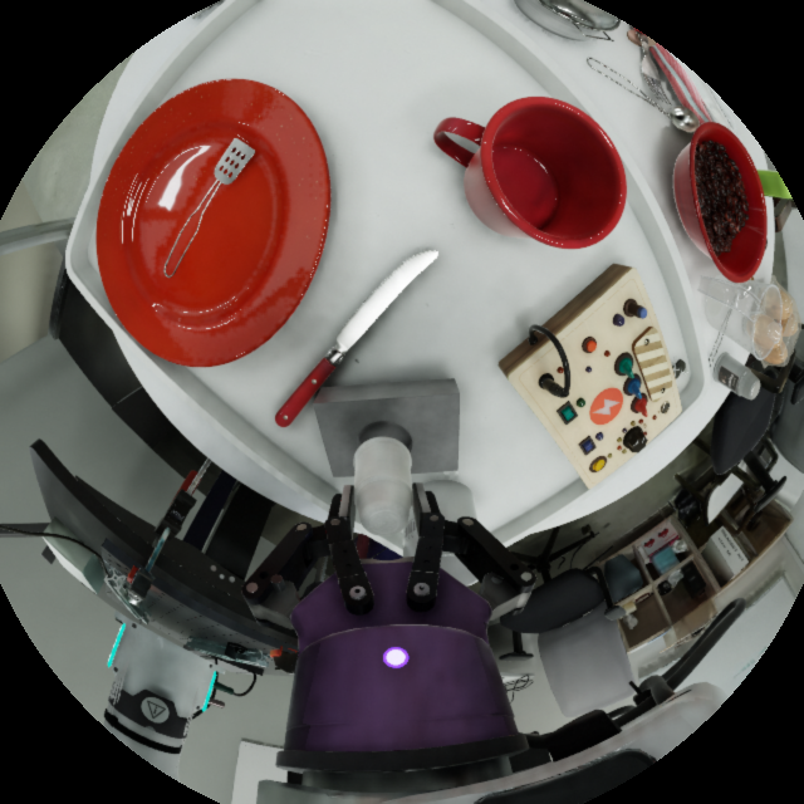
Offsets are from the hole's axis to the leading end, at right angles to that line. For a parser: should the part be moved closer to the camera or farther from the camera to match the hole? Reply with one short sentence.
It should be moved farther from the camera.
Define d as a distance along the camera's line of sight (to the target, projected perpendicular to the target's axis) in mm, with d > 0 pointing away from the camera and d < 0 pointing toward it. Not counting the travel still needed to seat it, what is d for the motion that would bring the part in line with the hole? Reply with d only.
3.4
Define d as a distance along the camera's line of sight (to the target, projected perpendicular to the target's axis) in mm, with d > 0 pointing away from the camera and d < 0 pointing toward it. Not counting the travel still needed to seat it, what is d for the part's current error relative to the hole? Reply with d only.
-3.4
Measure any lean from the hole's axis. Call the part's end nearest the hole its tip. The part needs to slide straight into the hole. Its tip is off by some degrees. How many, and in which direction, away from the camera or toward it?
9 degrees, away from the camera.
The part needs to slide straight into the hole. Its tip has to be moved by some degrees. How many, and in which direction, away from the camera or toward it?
9 degrees, toward the camera.
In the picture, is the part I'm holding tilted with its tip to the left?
Yes
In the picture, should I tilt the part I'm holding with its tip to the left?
No
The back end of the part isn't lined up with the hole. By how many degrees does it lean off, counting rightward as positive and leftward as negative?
+3°
